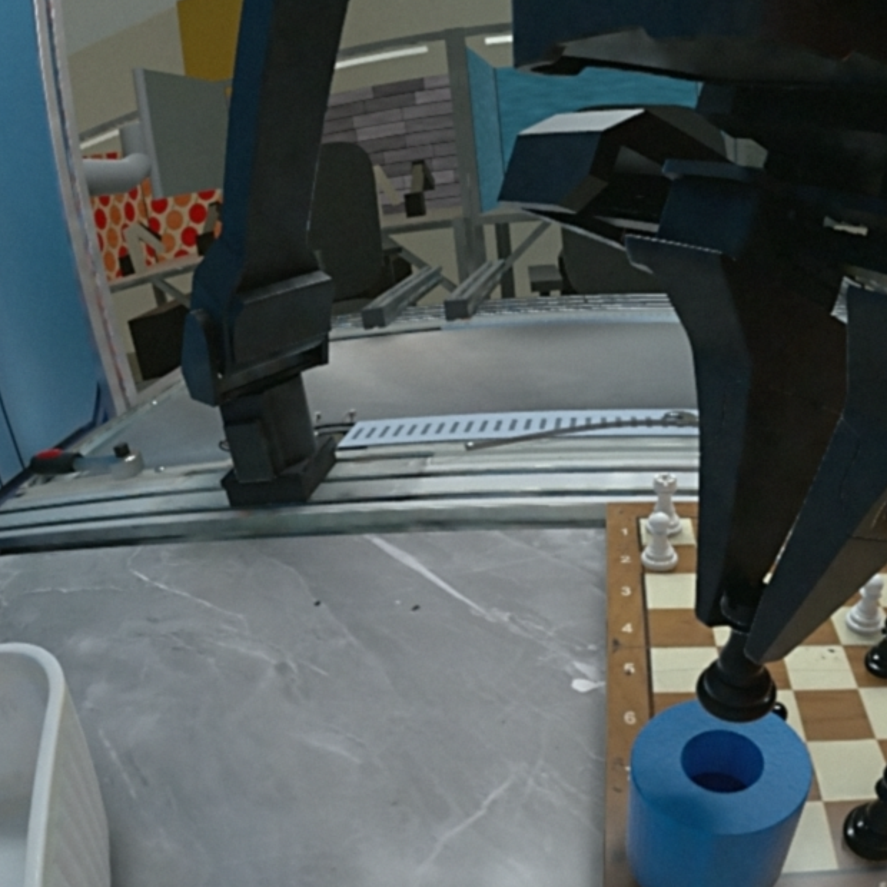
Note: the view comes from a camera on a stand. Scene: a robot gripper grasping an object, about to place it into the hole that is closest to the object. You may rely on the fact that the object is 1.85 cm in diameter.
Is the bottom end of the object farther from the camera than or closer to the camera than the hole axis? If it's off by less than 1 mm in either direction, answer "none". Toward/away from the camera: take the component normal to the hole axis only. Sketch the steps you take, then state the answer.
Lower end at (735, 696), hole at (722, 760)
Gap along the axis ≈ 24.7 mm
Pushed straight in, it lands at (723, 769)
Its miss has a component of 8.8 px closer to the camera
Scale that way ≈ 2.99 px/mm
Offset = 8.8 / 2.99 = 2.9 mm
=> Closer

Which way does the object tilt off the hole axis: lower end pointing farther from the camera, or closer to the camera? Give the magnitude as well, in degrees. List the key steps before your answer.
If it were straight, the object would be seen about 48° from end-on
It's seen about 47° from end-on
Its top leans 48 - 47 = 1° closer to the camera, so its lower end points farther from the camera
=> Farther, 1 degree

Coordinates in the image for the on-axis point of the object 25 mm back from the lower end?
(749, 605)

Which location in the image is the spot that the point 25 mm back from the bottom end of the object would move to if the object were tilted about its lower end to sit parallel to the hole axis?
(748, 605)

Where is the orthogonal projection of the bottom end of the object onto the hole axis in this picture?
(734, 687)
